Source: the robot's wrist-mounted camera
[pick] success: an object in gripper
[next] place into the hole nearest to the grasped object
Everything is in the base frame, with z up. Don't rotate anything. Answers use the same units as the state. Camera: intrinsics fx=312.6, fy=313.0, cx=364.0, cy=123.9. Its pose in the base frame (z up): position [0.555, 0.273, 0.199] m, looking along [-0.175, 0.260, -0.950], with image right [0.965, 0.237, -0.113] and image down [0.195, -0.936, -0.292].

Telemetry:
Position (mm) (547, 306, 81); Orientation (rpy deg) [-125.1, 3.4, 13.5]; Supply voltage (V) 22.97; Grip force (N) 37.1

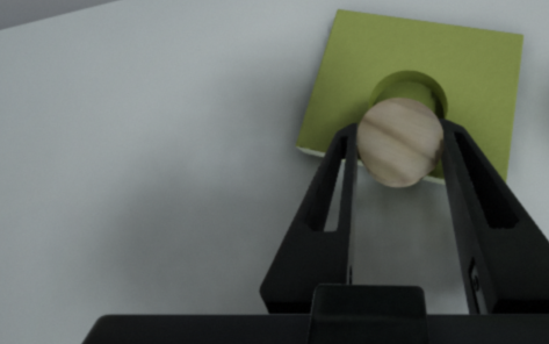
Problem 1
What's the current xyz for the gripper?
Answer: (547, 306, 81)

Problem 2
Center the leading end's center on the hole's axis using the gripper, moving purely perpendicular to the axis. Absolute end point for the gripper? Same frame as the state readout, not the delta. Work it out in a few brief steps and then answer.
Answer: Now at (547, 306, 81)
Move by (0, 23, 0)
x: 547 + 0 = 547
y: 306 + 23 = 329
z: 81 + 0 = 81
Answer: (547, 329, 81)
